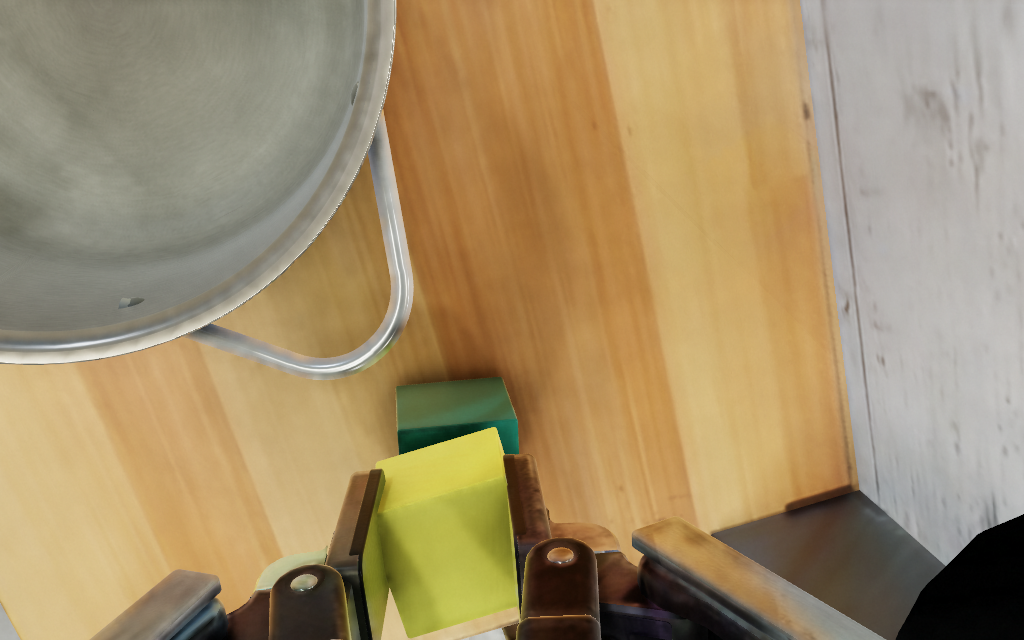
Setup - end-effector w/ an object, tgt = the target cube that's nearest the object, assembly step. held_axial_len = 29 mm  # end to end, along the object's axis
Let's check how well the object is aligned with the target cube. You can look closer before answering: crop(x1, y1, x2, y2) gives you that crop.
crop(300, 330, 580, 610)
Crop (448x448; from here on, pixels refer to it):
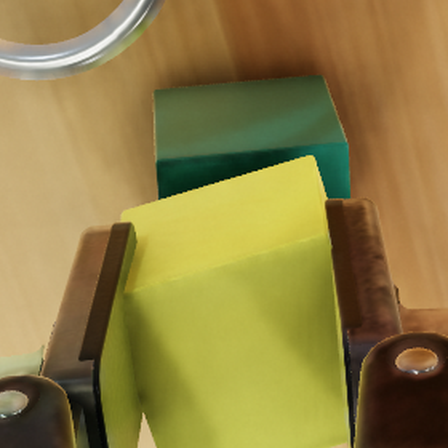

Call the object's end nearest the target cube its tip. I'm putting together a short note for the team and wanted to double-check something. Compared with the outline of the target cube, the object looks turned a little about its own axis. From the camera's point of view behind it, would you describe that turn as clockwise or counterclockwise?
Counterclockwise

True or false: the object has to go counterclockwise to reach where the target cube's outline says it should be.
False.

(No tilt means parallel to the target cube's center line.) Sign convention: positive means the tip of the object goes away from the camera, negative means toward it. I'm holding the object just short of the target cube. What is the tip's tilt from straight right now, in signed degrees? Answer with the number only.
5.6

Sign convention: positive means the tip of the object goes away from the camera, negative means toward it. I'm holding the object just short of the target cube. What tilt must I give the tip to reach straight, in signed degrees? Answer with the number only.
-5.6

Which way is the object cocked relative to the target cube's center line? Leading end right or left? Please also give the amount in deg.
3.0° right

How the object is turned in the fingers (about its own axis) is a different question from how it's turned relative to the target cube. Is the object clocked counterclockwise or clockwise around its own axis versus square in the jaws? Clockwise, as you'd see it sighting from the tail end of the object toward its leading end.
counterclockwise

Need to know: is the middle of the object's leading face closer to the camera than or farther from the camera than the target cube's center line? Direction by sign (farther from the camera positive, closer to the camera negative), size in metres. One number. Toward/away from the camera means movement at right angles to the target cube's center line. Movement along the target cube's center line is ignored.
-0.0009

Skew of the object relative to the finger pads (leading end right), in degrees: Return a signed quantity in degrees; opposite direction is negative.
0.5

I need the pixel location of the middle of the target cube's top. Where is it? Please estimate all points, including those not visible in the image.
[258, 238]

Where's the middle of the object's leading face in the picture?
[245, 269]

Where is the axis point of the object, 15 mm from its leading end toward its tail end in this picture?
[247, 316]

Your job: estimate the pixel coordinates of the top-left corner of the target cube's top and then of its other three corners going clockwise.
[154, 160], [350, 142], [356, 312], [169, 332]

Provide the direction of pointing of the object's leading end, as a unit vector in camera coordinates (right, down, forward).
[-0.08, -0.22, 0.97]

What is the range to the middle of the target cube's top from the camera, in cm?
21.5 cm

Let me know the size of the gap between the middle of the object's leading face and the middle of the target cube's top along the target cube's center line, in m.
0.0100

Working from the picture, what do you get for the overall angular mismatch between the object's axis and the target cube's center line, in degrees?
6.4
